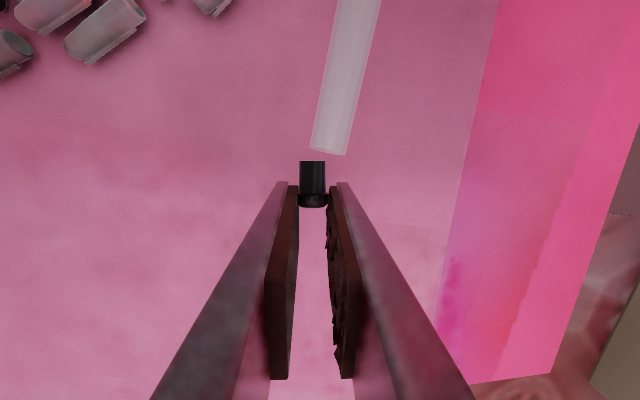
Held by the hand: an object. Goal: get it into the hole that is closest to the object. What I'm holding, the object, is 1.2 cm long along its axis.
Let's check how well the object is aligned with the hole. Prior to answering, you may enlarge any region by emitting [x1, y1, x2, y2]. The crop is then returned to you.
[260, 130, 360, 230]
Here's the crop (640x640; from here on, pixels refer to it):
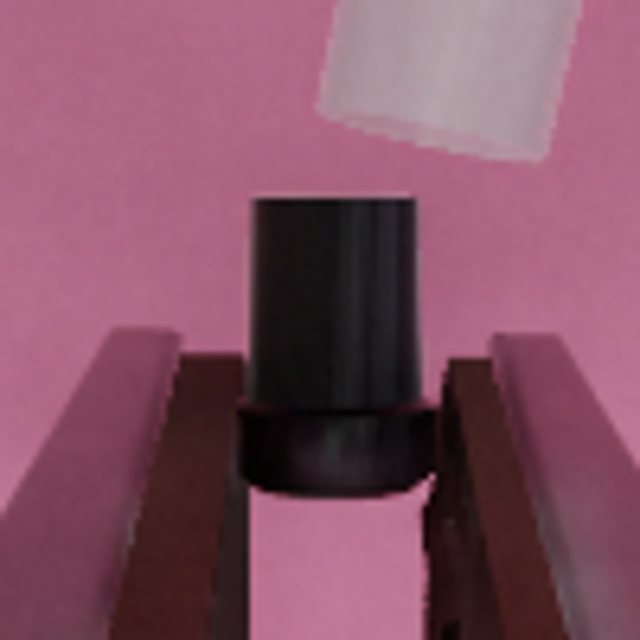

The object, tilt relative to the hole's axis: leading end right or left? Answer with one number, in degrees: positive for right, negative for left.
-12

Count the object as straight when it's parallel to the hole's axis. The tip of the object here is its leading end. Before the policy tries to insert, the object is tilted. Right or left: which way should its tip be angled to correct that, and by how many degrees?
Right, 12 degrees

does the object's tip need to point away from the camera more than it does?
no

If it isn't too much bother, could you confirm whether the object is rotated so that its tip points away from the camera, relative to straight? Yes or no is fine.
Yes

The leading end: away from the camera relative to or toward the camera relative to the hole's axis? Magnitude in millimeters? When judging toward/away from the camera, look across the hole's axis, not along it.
Can't tell exactly from this view: somewhere between 2.0 mm toward and 9.0 mm away. I'd look again from closer, or from another side.
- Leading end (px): (334, 197)
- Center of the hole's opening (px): (430, 134)
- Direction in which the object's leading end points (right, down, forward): [0.00, -0.99, -0.15]
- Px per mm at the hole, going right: 24.6
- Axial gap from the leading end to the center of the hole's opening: 3.3 mm
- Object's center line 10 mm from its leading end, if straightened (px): (288, 427)
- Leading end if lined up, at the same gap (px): (414, 212)
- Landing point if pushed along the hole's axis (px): (350, 118)
